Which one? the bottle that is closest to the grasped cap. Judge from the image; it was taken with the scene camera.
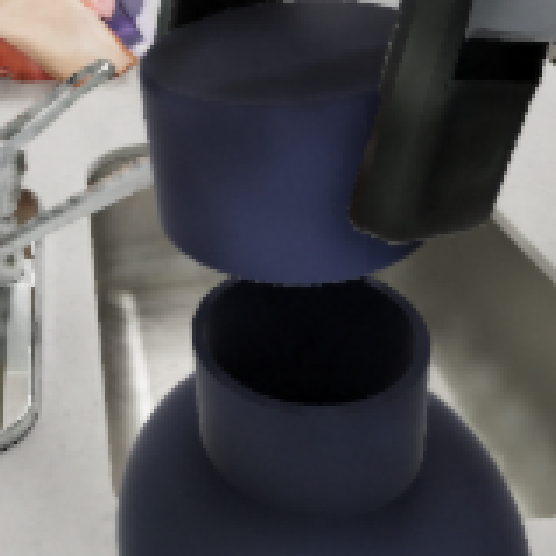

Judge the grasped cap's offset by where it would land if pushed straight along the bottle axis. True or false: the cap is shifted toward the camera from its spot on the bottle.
False

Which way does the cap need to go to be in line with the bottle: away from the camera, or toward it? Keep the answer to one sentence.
It needs to go toward the camera.

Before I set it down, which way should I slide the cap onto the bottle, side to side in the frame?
Right

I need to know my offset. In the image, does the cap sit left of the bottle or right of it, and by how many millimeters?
Left of it, 1.7 mm

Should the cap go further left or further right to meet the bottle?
right
